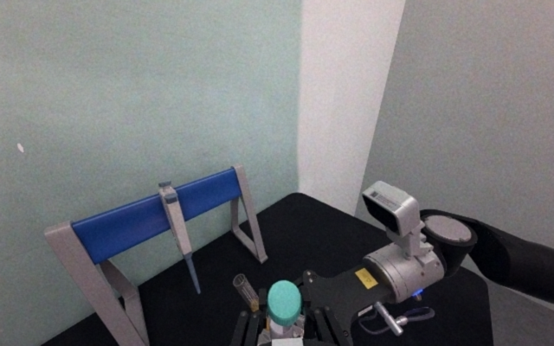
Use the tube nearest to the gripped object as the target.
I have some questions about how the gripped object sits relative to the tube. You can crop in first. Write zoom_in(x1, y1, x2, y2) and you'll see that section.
zoom_in(240, 246, 340, 346)
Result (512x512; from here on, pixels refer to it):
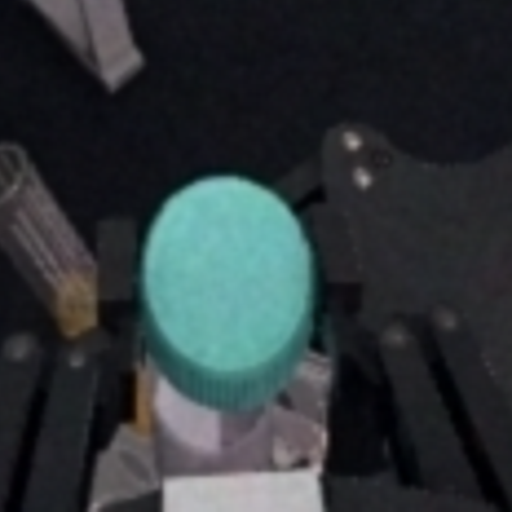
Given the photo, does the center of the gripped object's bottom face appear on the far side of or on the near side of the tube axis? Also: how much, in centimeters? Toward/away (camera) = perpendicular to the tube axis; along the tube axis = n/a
0.1 cm to the near side
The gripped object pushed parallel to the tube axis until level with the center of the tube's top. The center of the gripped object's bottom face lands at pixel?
(226, 372)
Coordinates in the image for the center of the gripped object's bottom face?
(225, 298)
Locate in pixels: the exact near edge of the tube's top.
(210, 456)
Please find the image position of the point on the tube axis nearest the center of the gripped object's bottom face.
(209, 294)
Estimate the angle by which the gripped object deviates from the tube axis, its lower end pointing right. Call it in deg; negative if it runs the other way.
0
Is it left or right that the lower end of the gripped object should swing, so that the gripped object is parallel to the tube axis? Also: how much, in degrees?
0°
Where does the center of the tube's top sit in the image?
(210, 369)
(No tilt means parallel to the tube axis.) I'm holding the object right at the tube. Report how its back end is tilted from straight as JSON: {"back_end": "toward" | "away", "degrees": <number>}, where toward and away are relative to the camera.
{"back_end": "toward", "degrees": 6}
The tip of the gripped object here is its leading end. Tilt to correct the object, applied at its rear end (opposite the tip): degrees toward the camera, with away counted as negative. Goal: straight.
-6°
